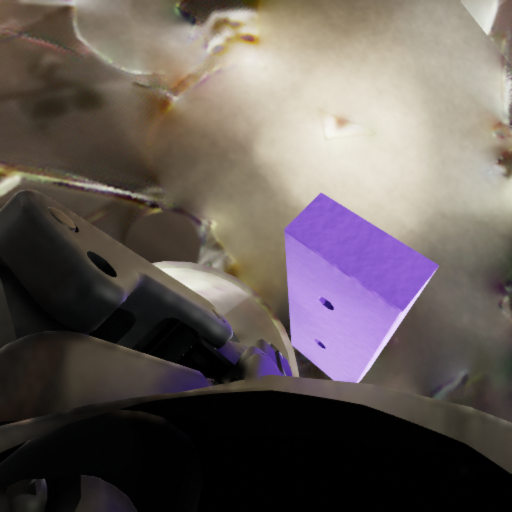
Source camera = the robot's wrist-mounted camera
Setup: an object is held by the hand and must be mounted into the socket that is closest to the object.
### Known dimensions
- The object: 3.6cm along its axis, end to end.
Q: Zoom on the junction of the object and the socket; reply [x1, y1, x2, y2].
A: [260, 290, 360, 390]
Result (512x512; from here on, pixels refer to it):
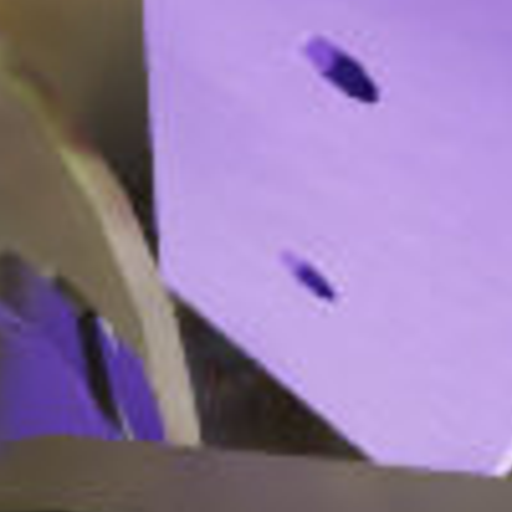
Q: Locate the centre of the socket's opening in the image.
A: [339, 69]
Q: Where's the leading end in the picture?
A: [77, 291]
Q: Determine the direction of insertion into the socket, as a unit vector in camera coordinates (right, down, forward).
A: [0.68, -0.67, 0.30]
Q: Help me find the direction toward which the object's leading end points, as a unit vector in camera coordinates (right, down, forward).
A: [0.69, -0.70, 0.16]
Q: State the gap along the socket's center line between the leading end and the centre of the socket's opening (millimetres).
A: 26.5 mm
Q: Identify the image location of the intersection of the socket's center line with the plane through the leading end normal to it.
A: [117, 322]
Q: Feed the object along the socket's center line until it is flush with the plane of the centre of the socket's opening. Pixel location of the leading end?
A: [298, 43]
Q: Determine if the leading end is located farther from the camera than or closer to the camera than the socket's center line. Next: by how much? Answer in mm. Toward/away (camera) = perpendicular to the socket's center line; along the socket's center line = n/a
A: farther, 1.8 mm
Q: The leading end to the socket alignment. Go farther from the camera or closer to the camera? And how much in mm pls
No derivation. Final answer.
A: closer, 1.8 mm
